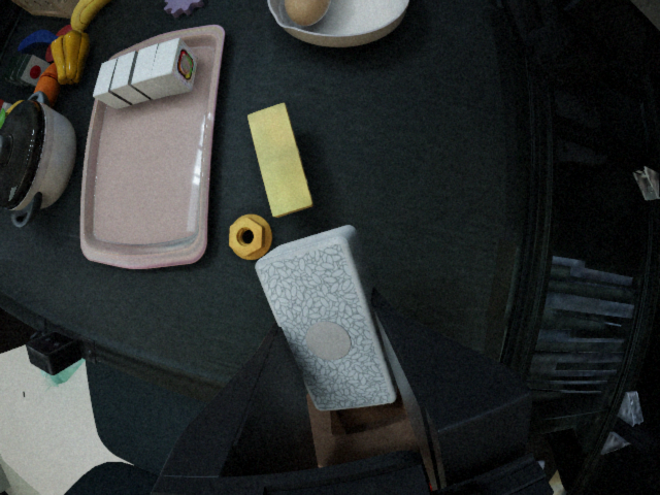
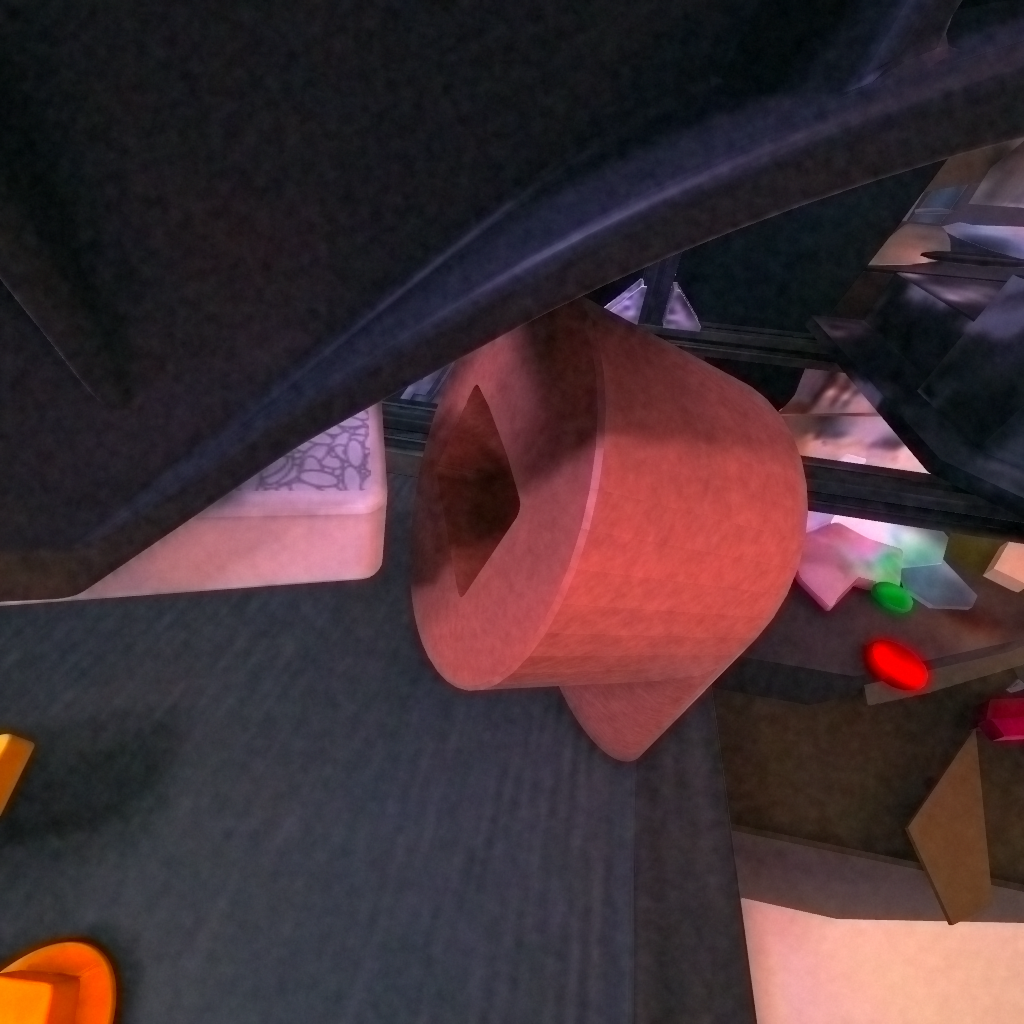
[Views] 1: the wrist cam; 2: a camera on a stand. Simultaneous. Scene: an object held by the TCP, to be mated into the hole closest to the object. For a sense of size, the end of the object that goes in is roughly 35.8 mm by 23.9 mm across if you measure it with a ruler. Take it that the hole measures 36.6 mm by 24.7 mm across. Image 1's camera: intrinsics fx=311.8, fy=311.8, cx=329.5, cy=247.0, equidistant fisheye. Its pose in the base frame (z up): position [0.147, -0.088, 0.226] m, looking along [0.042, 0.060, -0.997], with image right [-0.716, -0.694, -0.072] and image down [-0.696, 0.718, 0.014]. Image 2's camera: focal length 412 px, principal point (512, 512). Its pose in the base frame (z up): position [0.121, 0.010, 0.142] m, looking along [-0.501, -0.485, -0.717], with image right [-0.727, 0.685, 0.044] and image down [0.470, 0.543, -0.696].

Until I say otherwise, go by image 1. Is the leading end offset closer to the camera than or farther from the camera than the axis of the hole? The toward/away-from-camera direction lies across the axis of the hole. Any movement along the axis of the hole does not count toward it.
Closer
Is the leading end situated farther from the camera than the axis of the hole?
No
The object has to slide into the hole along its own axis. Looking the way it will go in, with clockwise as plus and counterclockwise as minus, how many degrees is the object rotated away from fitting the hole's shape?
+12°
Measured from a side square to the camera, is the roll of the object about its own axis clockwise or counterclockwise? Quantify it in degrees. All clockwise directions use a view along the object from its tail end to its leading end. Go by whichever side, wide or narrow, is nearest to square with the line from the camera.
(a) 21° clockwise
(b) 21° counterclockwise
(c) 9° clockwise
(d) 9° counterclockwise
a
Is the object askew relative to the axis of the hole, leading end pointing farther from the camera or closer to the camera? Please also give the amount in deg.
14° closer
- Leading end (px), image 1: (359, 392)
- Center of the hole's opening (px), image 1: (366, 409)
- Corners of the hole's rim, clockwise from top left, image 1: (329, 398), (398, 381), (408, 419), (331, 437)
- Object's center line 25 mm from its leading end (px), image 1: (342, 347)
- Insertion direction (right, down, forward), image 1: [0.29, 0.86, 0.41]
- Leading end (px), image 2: (380, 453)
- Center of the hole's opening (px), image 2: (469, 482)
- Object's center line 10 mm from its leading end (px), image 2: (314, 452)
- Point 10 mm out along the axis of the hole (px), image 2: (418, 471)
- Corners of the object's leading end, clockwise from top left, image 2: (377, 328), (391, 499), (384, 577), (374, 426)
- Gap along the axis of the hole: 17 mm
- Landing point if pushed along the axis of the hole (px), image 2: (472, 474)
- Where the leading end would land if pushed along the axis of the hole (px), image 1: (367, 411)
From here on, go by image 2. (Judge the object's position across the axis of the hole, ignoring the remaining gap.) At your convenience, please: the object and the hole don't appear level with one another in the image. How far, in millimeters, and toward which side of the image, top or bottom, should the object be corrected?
Toward the bottom, 2 mm
